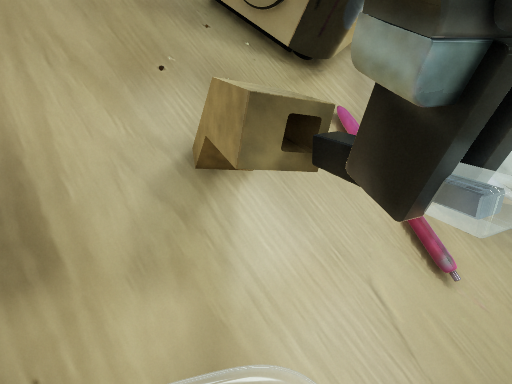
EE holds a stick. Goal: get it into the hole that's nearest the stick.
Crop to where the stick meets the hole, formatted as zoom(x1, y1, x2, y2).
zoom(250, 80, 370, 200)
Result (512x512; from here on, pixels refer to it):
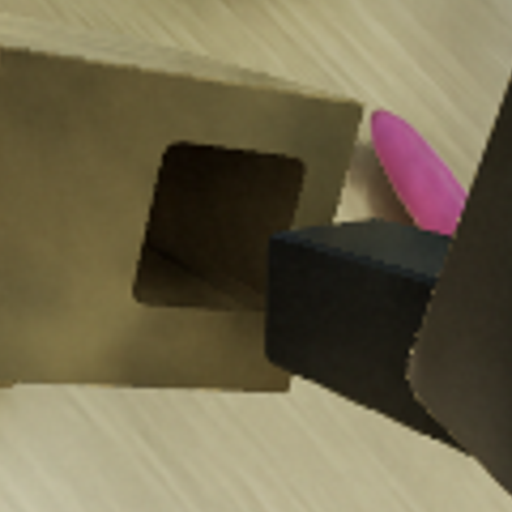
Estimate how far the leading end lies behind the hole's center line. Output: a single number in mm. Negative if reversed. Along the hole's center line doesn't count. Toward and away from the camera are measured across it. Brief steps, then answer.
Leading end at (318, 289), hole at (219, 231)
Gap along the axis ≈ 2.5 mm
Pushed straight in, it lands at (302, 280)
Its miss has a component of 96.2 px away from the viewer
Scale that way ≈ 9.8 px/mm
Offset = 96.2 / 9.8 = 9.8 mm
Answer: 9.8
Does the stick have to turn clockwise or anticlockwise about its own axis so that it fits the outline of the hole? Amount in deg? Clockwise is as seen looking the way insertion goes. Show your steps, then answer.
Across its leading end, its midline runs from (317, 353) to (320, 222)
Matched to the hole, that would run from (305, 353) to (332, 222)
So it's rolled about 12° anticlockwise
Answer: Clockwise, 12°
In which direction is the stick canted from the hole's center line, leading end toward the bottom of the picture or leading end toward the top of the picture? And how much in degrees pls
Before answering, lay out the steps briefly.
Leading end at (318, 289)
10 mm back along its center line: (394, 314)
If it were straight, that would be at (392, 327)
The difference has a component of 11.6 px toward the top of the picture
At about 13.48 px/mm, that's 11.6 / 13.48 = 0.9 mm
Its tail end leans asin(0.9 / 10) = 5° that way, so its leading end points toward the bottom of the picture
Answer: Down, 5°
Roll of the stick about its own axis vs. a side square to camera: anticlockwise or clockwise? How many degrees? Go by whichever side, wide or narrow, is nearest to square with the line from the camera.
Anticlockwise, 23°
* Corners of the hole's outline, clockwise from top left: (164, 139), (309, 158), (269, 313), (129, 304)
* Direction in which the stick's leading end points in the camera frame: [-0.37, -0.33, 0.87]
